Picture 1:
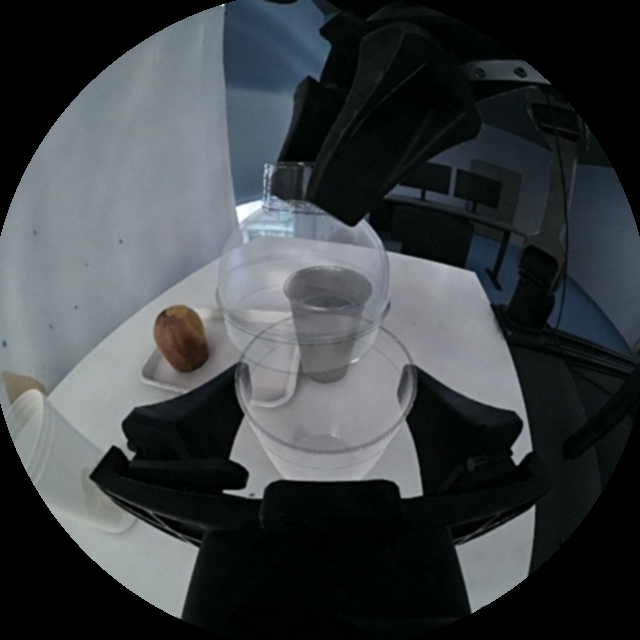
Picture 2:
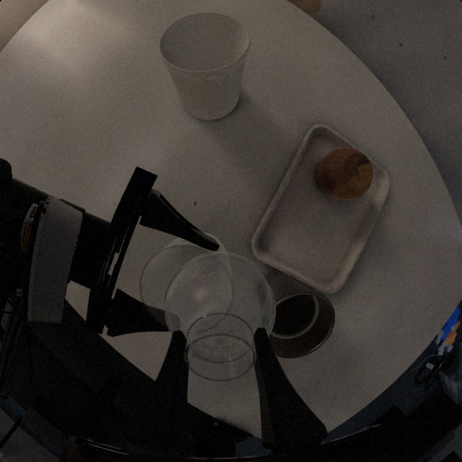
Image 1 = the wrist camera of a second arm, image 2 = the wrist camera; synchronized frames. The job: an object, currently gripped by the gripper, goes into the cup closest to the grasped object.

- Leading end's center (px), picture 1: (301, 317)
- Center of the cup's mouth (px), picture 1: (326, 365)
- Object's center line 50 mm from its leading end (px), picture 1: (308, 223)
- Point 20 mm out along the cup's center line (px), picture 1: (327, 332)
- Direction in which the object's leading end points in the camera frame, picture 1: [-0.09, 0.82, 0.57]
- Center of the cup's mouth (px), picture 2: (185, 292)
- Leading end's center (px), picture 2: (220, 295)
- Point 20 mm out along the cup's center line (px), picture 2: (181, 302)
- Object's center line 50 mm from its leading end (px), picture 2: (220, 332)
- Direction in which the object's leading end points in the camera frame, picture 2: [-0.04, -0.21, 0.98]
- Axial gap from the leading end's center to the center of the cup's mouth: 6.7 mm
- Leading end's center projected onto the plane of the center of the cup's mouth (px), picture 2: (220, 292)
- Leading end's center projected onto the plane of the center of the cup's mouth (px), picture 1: (302, 327)

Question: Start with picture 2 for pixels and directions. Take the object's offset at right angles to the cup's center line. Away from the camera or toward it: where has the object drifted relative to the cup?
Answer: Toward it

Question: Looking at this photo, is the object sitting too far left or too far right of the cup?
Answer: It's sitting too far right.

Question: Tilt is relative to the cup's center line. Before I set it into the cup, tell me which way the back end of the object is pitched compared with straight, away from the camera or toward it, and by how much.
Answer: Away from the camera by 6°
